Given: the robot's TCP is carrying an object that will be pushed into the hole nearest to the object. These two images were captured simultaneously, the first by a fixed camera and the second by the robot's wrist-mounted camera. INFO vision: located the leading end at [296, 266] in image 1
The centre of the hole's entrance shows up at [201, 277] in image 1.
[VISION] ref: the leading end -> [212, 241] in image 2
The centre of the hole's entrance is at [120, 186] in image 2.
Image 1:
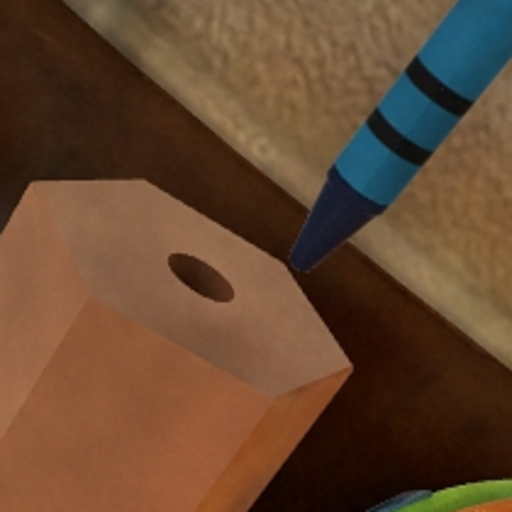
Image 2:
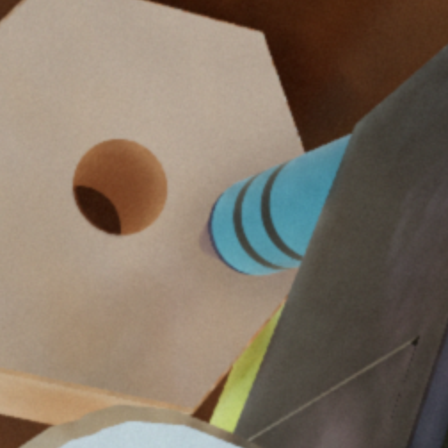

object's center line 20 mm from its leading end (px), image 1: [407, 126]
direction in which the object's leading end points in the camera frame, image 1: [-0.60, 0.68, 0.42]
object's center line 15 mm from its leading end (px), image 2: [268, 222]
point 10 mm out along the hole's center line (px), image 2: [144, 162]
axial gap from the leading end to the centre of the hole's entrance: 9.0 mm
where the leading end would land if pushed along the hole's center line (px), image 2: [186, 258]
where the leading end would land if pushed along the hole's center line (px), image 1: [253, 328]
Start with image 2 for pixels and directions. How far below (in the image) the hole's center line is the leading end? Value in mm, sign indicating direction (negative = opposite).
6.3
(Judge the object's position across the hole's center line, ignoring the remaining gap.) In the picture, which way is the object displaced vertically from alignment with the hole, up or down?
Down
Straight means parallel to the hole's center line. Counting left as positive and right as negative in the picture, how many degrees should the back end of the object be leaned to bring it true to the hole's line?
2°
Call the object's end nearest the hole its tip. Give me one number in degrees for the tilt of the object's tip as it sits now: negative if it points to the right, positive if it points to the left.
+2°
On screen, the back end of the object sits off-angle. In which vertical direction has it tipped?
Down
